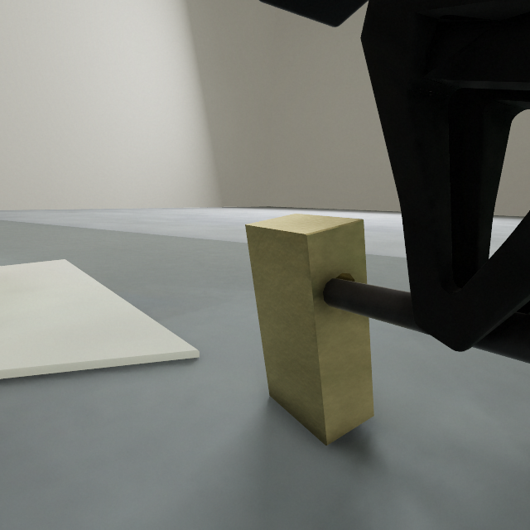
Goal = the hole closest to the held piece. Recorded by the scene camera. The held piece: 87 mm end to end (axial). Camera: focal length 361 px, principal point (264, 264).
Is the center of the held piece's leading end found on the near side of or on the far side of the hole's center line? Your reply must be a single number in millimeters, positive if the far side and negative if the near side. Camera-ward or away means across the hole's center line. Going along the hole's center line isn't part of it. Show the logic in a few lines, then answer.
Leading end at (333, 292), hole at (343, 288)
Gap along the axis ≈ 1.4 mm
Pushed straight in, it lands at (331, 291)
Its miss has a component of 10.4 px to the near side
Scale that way ≈ 1.85 px/mm
Offset = 10.4 / 1.85 = 5.6 mm
=> -5.6

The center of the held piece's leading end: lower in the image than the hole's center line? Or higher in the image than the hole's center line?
Lower

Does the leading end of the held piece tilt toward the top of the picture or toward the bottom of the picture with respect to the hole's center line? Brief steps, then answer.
Leading end at (333, 292)
50 mm back along its center line: (463, 322)
If it were straight, that would be at (461, 335)
The difference has a component of 13.2 px toward the top of the picture
At about 3.75 px/mm, that's 13.2 / 3.75 = 3.5 mm
Its back end leans asin(3.5 / 50) = 4° that way, so its leading end points toward the bottom of the picture
=> Down
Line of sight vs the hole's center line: 46°
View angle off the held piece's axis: 44°
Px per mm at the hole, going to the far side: 1.8
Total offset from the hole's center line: 6.1 mm
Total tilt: 4°
